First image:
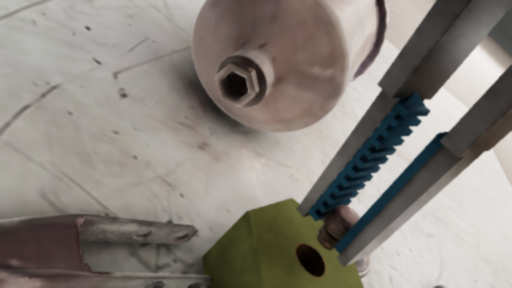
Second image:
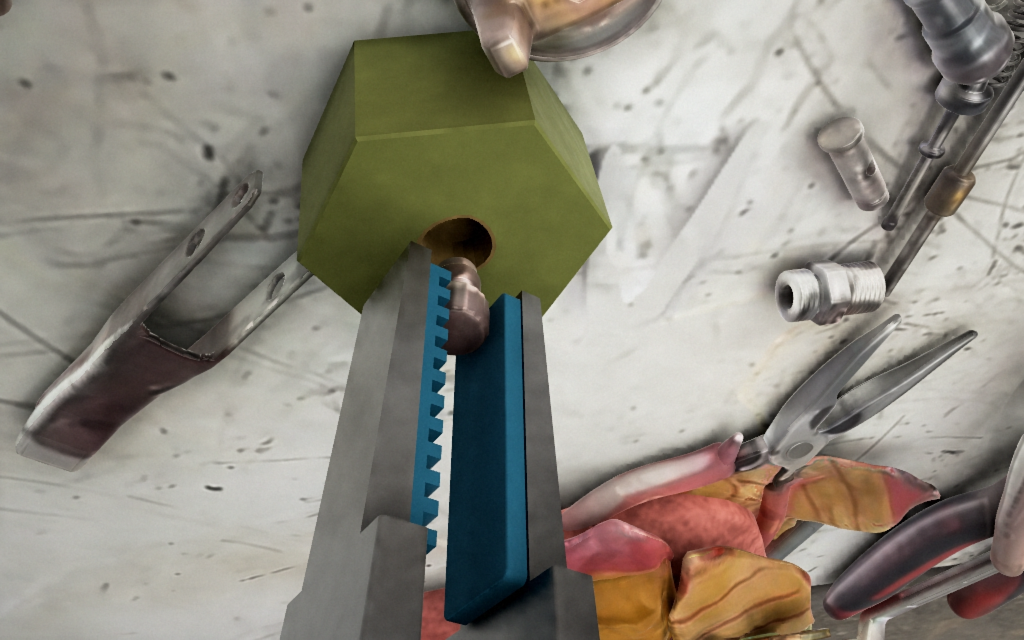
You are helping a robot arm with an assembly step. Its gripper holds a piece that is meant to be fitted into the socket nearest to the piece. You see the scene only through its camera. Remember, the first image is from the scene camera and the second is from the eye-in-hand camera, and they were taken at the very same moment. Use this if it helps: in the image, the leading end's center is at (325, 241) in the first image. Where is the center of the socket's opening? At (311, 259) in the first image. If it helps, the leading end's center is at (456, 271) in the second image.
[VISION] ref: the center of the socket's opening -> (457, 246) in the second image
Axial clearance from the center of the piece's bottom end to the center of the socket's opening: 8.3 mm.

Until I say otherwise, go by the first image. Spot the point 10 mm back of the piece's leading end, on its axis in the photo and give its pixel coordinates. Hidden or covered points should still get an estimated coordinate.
(342, 223)
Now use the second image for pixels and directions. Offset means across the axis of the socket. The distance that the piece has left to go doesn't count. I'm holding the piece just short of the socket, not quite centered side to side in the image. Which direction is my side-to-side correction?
Rightward.
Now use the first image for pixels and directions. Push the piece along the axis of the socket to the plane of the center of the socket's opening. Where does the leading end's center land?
(310, 254)
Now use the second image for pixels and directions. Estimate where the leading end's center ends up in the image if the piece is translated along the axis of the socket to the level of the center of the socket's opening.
(452, 238)
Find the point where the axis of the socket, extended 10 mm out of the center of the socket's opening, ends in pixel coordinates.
(462, 286)
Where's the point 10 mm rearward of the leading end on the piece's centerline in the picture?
(454, 315)
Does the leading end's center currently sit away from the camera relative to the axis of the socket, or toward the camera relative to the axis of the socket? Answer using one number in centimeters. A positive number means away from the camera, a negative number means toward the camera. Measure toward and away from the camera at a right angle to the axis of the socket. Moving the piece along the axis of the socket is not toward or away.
-0.19
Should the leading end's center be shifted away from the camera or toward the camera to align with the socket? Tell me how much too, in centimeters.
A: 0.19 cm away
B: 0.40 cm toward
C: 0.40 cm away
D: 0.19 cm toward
A
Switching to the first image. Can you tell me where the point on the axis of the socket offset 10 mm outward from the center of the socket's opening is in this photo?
(330, 243)
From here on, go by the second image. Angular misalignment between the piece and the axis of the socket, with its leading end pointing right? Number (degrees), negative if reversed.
7
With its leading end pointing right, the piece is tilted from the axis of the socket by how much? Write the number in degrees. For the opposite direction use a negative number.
7
